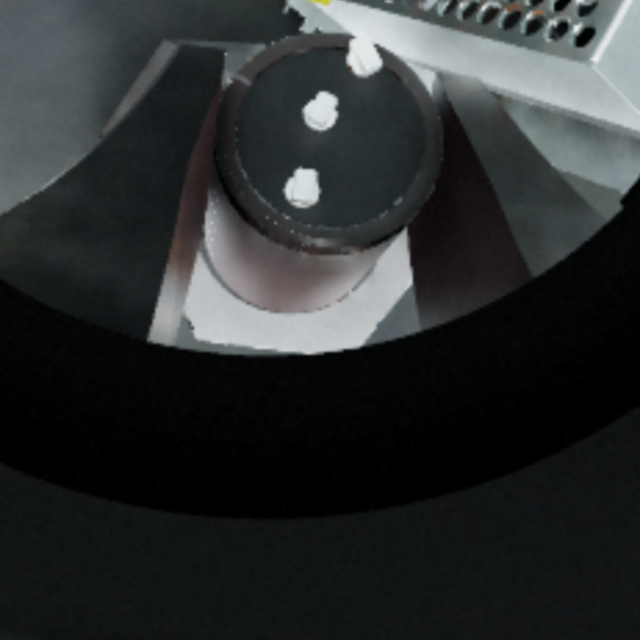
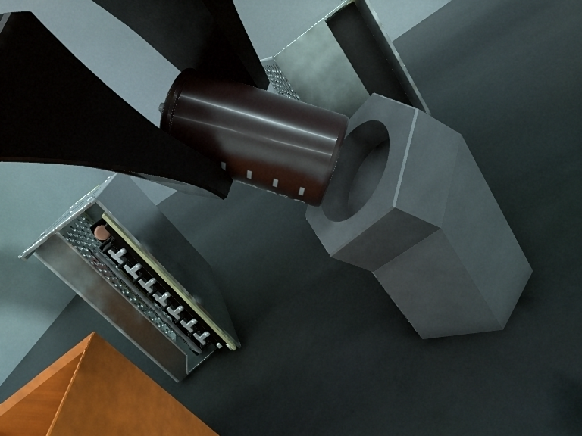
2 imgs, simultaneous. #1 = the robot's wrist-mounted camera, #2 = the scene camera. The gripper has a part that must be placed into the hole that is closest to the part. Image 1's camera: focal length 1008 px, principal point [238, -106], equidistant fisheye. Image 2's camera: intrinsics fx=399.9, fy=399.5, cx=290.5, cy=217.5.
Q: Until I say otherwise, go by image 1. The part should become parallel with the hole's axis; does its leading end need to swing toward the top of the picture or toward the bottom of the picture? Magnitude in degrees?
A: up, 25°
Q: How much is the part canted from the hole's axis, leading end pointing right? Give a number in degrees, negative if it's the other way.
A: -5
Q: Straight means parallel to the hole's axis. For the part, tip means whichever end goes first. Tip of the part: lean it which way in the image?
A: Right
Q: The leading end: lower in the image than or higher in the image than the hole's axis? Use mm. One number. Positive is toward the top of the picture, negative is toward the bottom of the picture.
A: 0
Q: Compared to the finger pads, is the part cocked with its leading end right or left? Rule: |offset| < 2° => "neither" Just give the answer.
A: neither
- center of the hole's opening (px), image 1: [291, 222]
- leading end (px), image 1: [290, 231]
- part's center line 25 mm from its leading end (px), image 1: [307, 190]
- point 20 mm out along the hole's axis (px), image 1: [293, 247]
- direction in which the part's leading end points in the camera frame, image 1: [-0.05, 0.54, 0.84]
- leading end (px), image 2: [334, 163]
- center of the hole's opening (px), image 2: [351, 170]
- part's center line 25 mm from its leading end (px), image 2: [256, 138]
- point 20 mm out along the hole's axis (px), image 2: [296, 144]
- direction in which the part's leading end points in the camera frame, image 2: [0.95, 0.31, -0.04]
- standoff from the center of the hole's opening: 6 mm
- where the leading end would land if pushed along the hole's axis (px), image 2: [352, 171]
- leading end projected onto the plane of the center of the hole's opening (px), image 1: [289, 223]
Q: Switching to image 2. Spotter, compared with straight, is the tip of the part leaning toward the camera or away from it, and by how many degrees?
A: Toward the camera, 25°
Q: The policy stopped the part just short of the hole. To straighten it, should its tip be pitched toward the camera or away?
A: Its tip should be pitched away from the camera.
